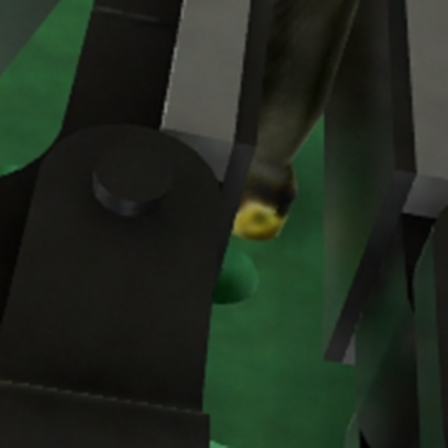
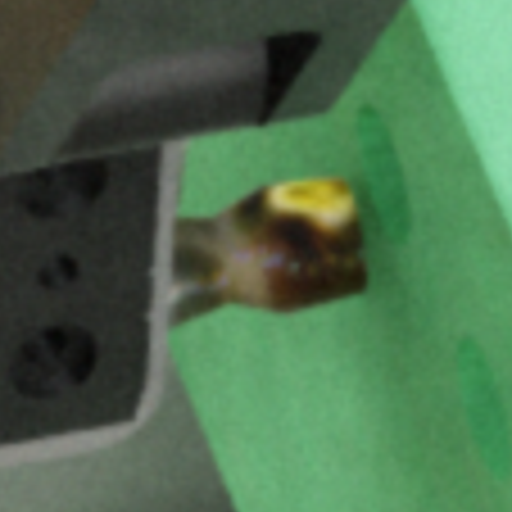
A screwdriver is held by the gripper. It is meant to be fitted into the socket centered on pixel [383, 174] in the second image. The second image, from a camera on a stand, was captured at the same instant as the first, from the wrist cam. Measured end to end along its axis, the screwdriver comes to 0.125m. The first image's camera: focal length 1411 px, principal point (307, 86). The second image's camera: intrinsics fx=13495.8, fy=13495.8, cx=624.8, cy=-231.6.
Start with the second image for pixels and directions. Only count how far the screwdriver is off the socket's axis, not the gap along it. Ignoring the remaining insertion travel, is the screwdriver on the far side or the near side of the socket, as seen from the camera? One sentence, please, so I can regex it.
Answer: It is on the far side.

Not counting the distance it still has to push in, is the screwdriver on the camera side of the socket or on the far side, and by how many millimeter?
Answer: On the far side, 7.2 mm.

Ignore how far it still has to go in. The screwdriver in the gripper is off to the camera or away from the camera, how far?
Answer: Away from the camera, 7.2 mm.

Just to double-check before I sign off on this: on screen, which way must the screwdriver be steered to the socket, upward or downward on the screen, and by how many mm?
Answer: Upward, 3.6 mm

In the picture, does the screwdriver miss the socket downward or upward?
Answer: It misses downward in the picture.

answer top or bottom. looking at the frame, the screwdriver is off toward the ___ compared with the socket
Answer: bottom
